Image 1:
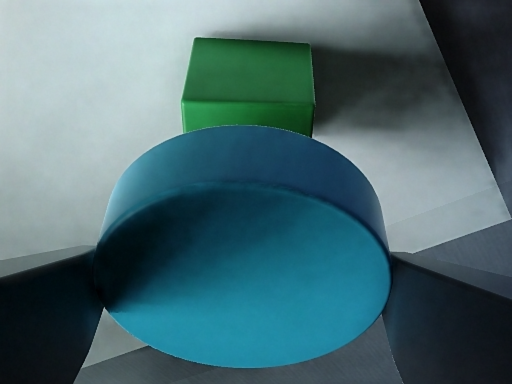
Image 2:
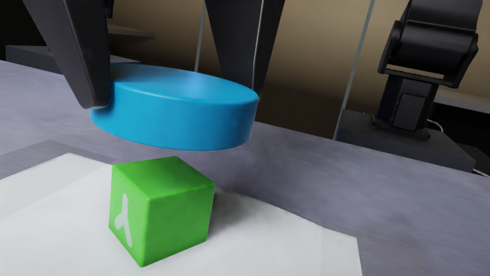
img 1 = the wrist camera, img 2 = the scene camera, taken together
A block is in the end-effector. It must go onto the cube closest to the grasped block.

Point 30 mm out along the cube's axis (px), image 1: (241, 265)

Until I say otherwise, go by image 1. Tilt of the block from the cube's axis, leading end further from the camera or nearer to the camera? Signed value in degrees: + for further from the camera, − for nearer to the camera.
0
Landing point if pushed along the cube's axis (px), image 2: (168, 176)
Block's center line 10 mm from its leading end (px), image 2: (178, 93)
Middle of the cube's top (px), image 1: (247, 155)

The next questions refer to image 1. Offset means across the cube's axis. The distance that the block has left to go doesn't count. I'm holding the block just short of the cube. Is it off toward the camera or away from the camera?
It's off away from the camera.
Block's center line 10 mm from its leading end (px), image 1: (243, 272)
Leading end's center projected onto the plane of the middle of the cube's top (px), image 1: (248, 164)
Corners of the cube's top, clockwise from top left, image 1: (178, 100), (317, 104), (306, 203), (187, 200)
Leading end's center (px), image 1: (245, 231)
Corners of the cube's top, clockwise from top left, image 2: (110, 163), (176, 154), (217, 183), (147, 199)
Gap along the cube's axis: 19.7 mm
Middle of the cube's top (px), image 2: (164, 173)
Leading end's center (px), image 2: (174, 122)
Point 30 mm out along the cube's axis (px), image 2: (173, 90)

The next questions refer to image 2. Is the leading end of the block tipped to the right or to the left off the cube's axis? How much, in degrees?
1° left

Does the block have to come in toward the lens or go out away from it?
out

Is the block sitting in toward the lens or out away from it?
in
